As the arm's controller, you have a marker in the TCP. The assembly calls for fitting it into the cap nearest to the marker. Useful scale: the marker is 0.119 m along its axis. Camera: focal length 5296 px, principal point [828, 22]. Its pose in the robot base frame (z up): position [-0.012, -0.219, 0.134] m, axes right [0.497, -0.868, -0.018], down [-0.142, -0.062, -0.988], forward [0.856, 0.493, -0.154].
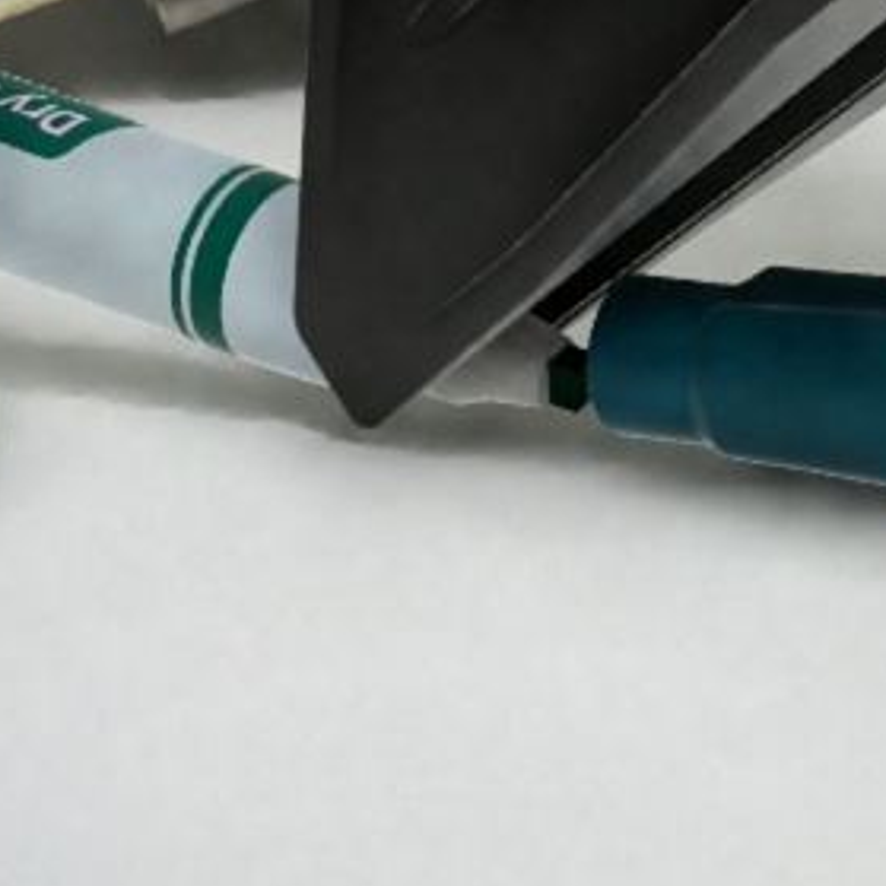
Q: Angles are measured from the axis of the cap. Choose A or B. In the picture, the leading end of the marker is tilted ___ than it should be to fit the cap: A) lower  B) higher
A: A
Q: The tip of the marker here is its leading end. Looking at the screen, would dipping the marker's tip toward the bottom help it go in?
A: No
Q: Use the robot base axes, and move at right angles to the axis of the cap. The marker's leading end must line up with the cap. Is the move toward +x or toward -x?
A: -x
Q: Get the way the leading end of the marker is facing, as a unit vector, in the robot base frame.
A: [0.00, -0.98, -0.21]
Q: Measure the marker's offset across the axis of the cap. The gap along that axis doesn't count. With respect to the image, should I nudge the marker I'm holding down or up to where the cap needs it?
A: up
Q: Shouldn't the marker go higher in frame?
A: Yes
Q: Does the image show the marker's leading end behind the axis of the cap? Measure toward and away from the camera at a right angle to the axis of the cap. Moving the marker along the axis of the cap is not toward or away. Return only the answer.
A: yes
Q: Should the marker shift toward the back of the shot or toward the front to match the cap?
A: Toward the front
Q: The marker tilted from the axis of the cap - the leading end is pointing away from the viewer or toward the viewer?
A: away
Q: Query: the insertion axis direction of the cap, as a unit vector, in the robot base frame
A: [0.00, -1.00, -0.01]
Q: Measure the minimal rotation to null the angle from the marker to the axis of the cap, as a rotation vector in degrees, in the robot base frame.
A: [-11, 0, 0]
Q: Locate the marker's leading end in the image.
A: [607, 384]
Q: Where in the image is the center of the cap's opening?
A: [627, 354]
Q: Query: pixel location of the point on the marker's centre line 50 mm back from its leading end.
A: [153, 221]
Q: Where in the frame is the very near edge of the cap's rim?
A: [590, 349]
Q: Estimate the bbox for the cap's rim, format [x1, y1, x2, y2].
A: [589, 283, 665, 424]
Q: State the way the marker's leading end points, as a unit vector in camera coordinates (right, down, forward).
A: [0.85, 0.27, -0.45]
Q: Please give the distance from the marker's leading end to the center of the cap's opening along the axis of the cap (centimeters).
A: 0.4 cm
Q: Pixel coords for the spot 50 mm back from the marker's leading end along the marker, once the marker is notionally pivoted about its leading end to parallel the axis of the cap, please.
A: [147, 326]
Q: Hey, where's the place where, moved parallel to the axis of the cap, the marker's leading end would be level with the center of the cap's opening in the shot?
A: [642, 388]
